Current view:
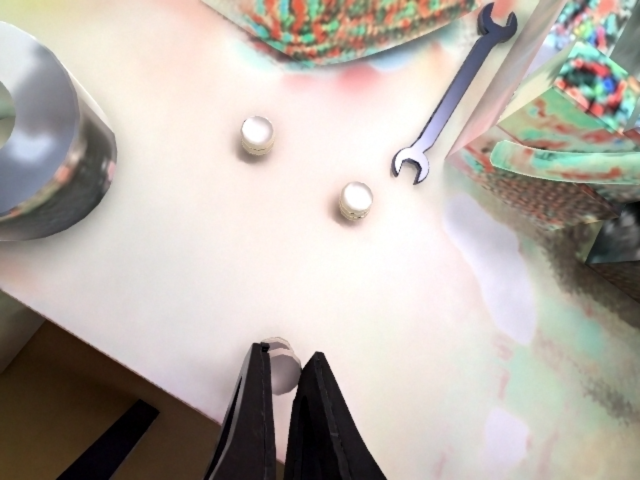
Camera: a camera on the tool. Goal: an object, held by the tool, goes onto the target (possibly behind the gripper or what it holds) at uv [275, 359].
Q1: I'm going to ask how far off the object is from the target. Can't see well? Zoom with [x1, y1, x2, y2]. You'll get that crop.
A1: [230, 310, 330, 410]
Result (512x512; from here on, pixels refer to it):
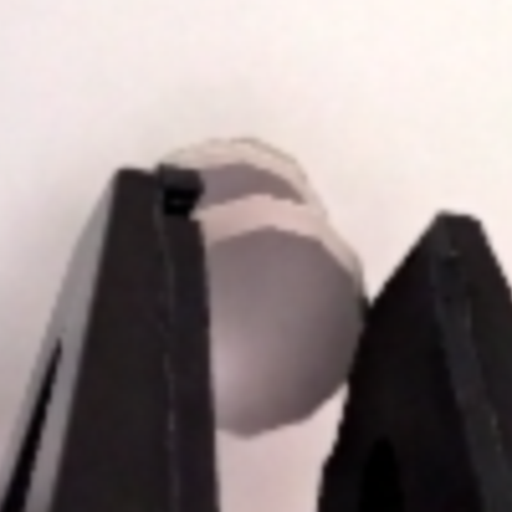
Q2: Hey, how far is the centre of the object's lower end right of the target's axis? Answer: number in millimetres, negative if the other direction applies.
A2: 0.2
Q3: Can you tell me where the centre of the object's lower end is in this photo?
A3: (247, 305)
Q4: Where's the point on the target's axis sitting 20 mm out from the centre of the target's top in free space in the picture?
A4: (246, 312)
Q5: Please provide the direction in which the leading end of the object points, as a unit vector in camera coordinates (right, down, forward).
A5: [-0.29, -0.05, 0.96]
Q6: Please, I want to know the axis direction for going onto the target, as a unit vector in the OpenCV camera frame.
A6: [-0.17, 0.12, 0.98]
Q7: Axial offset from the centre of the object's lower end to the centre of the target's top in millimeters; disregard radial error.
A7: Unclear when looking along the axis: roughly 14 to 31 mm. A look from the side would settle it.
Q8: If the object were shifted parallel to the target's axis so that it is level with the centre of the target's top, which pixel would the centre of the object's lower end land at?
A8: (233, 253)
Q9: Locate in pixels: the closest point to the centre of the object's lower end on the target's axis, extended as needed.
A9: (245, 307)
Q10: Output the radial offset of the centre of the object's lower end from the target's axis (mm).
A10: 0.2
